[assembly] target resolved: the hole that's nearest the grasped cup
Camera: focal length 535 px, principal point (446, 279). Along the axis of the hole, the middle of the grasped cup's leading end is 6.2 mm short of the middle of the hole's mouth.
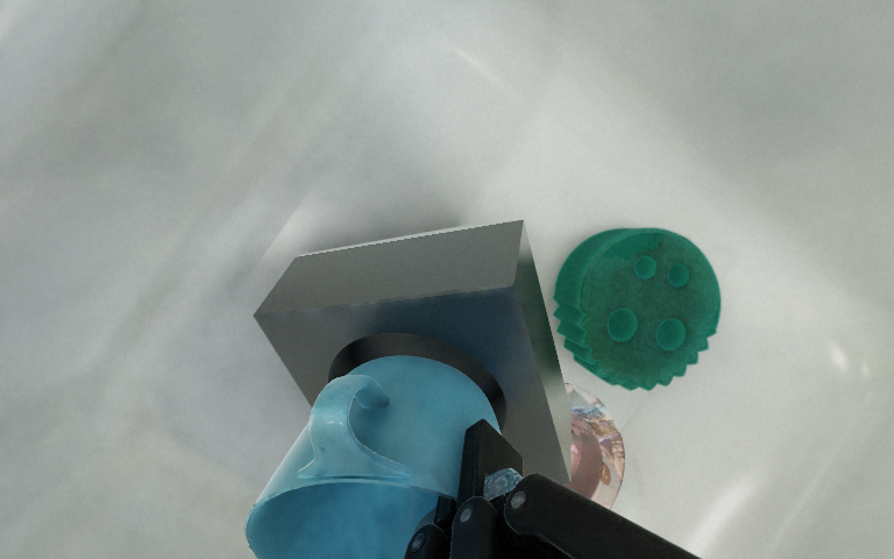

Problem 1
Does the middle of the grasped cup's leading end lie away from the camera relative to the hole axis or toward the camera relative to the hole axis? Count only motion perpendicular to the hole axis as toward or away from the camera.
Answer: toward
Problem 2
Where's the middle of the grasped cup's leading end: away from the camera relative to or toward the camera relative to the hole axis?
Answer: toward
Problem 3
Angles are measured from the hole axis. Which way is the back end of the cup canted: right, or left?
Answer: It's canted right.
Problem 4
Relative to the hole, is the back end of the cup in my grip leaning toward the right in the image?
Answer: Yes
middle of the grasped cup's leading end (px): (415, 405)
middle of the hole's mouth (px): (416, 400)
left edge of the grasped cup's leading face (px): (341, 388)
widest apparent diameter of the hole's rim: 184 px
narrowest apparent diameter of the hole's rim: 117 px
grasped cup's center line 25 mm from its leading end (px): (405, 456)
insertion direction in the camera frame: [0.19, -0.59, 0.78]
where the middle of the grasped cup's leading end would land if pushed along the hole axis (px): (418, 394)
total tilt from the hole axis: 5 degrees
